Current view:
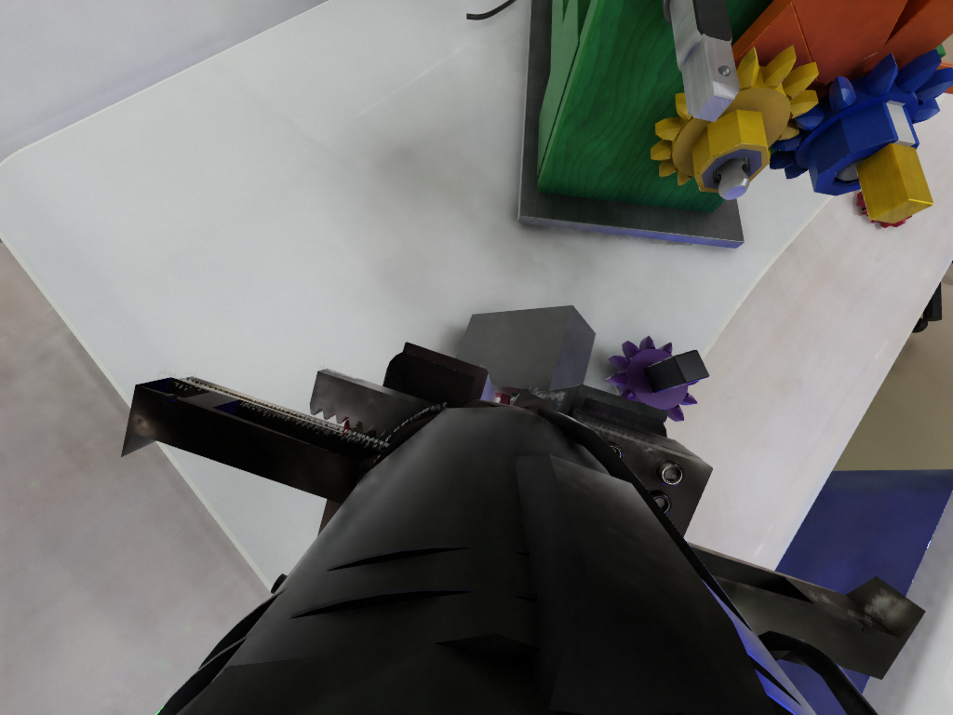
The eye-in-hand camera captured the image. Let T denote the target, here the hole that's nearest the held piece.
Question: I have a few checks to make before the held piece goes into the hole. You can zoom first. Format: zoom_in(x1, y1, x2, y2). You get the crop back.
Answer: zoom_in(460, 340, 560, 440)
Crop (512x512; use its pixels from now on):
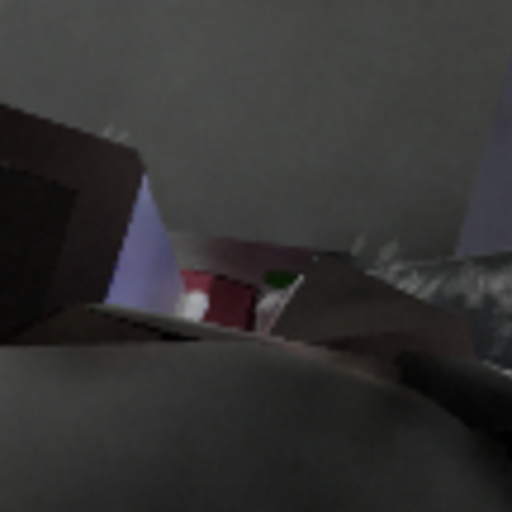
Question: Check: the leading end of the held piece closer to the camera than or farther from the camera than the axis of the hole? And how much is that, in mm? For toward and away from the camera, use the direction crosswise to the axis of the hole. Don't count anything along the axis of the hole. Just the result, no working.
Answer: farther, 1.3 mm
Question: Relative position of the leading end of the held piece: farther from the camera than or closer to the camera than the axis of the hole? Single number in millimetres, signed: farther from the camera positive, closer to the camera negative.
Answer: +1.3
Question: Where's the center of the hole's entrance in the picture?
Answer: [328, 297]
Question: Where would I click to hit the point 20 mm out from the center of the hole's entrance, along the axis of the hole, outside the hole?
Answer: [266, 499]
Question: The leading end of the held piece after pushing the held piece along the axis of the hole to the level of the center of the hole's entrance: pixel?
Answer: [233, 269]
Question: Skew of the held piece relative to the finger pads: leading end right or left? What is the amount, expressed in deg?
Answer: Unclear from this view: probably between 7 deg left and 24 deg right. A closer look or another angle would help.
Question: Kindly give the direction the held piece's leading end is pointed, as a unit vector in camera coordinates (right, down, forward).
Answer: [0.31, -0.92, 0.24]
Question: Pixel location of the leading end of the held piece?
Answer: [228, 286]
